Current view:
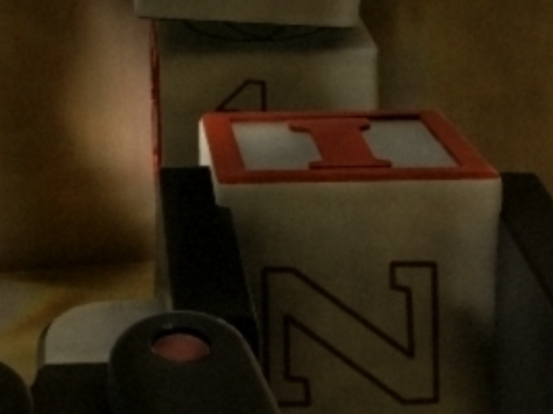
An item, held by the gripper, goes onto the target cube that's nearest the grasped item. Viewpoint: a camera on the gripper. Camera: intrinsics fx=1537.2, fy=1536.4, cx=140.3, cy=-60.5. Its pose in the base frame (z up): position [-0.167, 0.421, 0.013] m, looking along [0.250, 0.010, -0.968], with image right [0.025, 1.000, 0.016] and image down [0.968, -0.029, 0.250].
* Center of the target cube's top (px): x=268, y=155
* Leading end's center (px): x=319, y=232
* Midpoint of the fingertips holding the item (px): x=339, y=254
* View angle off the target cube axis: 23°
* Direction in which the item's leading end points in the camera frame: [-0.03, -0.13, 0.99]
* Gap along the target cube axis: 23 mm
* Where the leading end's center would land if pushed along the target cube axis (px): x=298, y=158

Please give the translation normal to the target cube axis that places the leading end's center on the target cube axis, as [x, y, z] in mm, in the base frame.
[-0.7, -4.0, 0.0]

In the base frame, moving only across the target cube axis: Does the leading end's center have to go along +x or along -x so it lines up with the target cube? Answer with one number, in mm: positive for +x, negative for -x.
-1

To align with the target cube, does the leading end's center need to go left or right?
Left

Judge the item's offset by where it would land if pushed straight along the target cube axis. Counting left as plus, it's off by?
-4 mm

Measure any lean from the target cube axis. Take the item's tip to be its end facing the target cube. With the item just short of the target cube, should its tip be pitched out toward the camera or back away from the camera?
Out toward the camera

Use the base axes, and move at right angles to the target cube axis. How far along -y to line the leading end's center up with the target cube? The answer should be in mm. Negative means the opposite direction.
4

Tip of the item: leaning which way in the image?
Left

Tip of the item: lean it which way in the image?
Right

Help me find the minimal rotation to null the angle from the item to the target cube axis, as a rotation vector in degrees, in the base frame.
[1, 7, 0]

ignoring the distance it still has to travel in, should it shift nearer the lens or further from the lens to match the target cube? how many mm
nearer the lens, 2 mm

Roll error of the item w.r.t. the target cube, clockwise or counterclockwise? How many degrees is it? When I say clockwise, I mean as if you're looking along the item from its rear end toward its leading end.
Clockwise, 1°

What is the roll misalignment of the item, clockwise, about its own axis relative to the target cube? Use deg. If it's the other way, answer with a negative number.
1
